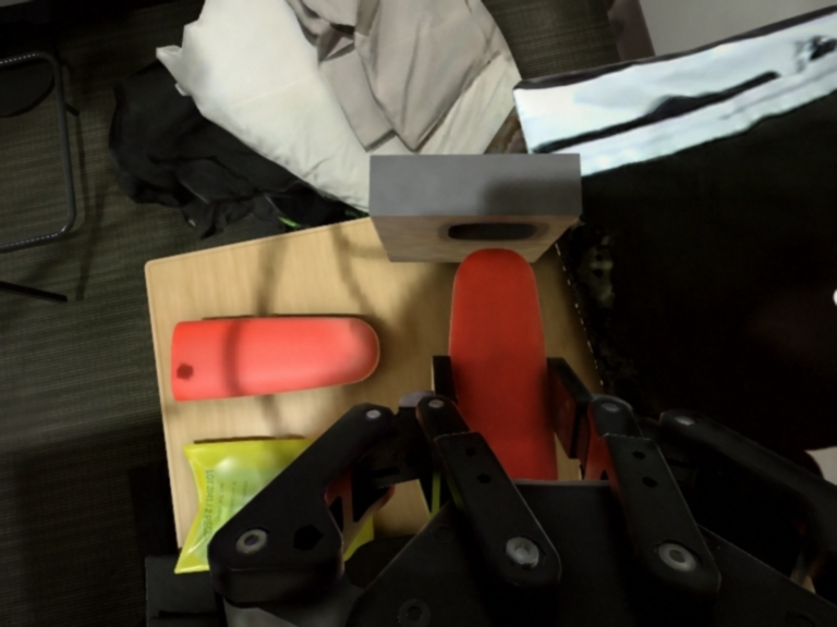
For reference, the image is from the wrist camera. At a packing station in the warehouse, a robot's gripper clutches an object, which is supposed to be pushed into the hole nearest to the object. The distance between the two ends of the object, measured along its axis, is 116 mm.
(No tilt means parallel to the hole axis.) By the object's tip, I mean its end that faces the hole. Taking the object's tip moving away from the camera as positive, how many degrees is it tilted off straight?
7°
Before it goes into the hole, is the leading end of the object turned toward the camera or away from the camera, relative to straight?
away
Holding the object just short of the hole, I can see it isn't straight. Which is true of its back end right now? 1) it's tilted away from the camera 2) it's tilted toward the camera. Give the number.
2
